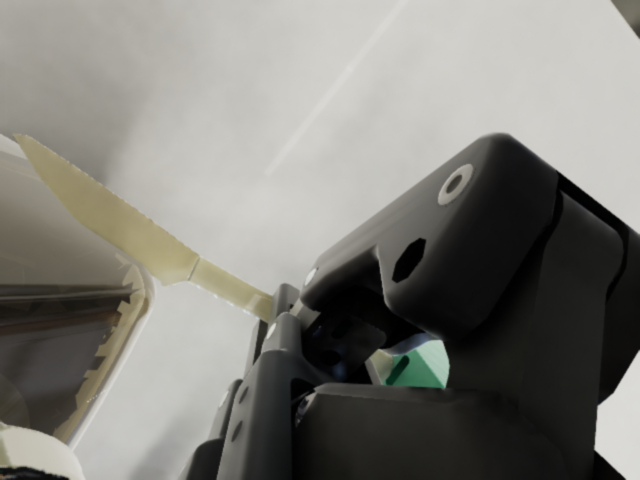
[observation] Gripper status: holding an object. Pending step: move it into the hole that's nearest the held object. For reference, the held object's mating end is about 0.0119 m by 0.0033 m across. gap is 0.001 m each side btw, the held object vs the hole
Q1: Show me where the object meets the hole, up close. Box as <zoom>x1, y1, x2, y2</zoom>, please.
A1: <zoom>340, 330, 440, 430</zoom>
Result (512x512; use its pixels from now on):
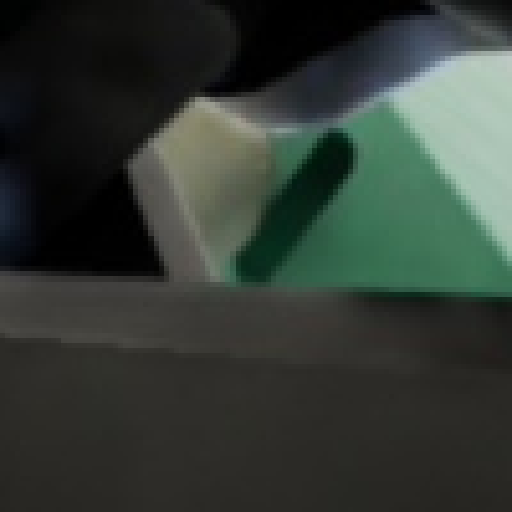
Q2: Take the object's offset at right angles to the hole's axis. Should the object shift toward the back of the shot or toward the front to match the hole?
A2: Toward the front
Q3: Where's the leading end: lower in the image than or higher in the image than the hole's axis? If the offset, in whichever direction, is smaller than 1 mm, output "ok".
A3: lower
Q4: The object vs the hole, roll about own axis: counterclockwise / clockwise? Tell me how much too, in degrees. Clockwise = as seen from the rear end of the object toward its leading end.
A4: counterclockwise, 12°
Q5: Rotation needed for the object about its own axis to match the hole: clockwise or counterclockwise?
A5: clockwise
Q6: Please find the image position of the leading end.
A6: (256, 219)
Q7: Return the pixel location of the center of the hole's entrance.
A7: (294, 210)
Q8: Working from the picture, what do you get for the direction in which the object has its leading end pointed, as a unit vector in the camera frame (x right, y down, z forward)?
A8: [0.83, 0.52, 0.20]
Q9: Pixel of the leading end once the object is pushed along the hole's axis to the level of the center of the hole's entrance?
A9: (269, 226)
